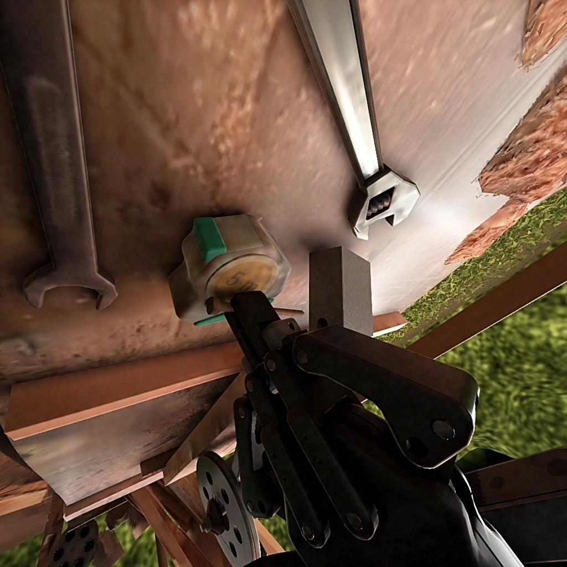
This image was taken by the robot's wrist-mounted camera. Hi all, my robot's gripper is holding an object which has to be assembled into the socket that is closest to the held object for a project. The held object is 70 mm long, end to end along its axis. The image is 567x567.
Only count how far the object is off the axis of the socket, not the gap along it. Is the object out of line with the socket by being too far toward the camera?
No
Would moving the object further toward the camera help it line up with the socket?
Yes
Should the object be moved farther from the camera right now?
No
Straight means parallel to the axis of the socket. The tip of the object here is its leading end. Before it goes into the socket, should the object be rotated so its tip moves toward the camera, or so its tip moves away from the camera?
It should be rotated so its tip moves away from the camera.
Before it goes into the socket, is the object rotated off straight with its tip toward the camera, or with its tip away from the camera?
It's rotated with its tip toward the camera.
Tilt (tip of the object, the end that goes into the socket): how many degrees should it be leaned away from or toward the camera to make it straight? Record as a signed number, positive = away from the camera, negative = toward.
10.9°
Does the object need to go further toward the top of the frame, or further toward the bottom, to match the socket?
Further toward the bottom
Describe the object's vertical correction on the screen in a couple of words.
Move it down
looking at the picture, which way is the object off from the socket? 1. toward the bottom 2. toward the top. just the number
2
